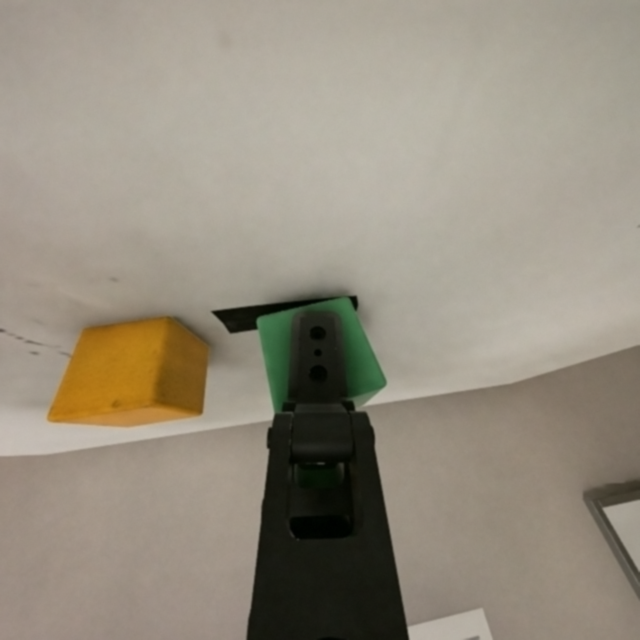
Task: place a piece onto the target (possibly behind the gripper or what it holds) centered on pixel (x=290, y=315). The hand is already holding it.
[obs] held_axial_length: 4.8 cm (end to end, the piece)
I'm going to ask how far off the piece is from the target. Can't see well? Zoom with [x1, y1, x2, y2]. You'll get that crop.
[80, 180, 420, 520]
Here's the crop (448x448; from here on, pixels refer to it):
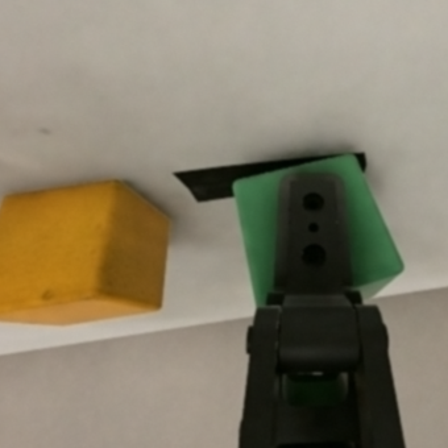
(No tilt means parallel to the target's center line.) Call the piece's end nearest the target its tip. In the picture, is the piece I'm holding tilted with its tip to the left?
Yes
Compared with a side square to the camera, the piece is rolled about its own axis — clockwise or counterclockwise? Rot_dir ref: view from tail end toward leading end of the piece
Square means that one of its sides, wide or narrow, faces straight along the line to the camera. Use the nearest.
Clockwise
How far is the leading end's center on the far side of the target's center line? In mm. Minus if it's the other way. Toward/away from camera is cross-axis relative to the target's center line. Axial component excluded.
-6
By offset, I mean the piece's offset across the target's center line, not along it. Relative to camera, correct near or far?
Far
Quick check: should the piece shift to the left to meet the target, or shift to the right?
It should shift to the left.
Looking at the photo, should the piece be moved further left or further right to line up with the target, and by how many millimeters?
Further left, 8 mm
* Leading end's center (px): (296,194)
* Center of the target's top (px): (277,178)
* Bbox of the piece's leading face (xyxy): [231, 150, 353, 228]
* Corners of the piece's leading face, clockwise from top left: (231,179), (353,150), (340,204), (251,228)
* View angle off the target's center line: 59 degrees
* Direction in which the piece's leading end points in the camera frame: [-0.29, -0.83, 0.47]
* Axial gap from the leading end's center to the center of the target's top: 13 mm
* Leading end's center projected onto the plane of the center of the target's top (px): (293,169)
